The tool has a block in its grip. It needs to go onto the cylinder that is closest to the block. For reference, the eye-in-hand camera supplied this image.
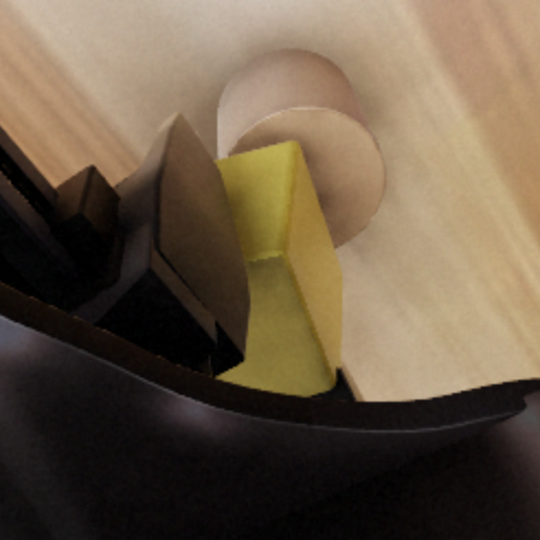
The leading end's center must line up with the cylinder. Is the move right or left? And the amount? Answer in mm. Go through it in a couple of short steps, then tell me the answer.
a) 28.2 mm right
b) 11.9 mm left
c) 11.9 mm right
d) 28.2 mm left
Leading end at [236, 229], cylinder at [303, 187]
Gap along the axis ≈ 5.8 mm
Pushed straight on, it lands at [235, 212]
Its miss has a component of 70.5 px left
Scale that way ≈ 5.94 px/mm
Offset = 70.5 / 5.94 = 11.9 mm
Answer: c
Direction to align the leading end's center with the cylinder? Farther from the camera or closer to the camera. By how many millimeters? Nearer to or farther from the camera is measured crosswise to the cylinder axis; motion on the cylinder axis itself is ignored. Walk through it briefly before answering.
Leading end at [236, 229], cylinder at [303, 187]
Gap along the axis ≈ 5.8 mm
Pushed straight on, it lands at [235, 212]
Its miss has a component of 14.4 px farther from the camera
Scale that way ≈ 5.23 px/mm
Offset = 14.4 / 5.23 = 2.8 mm
Answer: Closer, 2.8 mm
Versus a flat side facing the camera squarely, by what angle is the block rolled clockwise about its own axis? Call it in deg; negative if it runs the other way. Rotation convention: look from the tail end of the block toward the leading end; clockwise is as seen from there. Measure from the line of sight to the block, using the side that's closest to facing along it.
-29
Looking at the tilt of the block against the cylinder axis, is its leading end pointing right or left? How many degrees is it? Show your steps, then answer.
Leading end at [236, 229]
10 mm back along its center line: [228, 267]
If it were straight, that would be at [238, 262]
The difference has a component of 10.8 px left
At about 6.48 px/mm, that's 10.8 / 6.48 = 1.7 mm
Its tail end leans asin(1.7 / 10) = 10° that way, so its leading end points right
Answer: Right, 10°
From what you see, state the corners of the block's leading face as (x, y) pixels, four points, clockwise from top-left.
[122, 181], [298, 135], [345, 276], [185, 306]
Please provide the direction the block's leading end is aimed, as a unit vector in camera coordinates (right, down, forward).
[0.14, -0.64, 0.75]
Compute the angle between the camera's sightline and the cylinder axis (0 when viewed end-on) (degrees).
28°
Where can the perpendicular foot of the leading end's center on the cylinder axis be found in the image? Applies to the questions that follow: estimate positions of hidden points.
[306, 204]
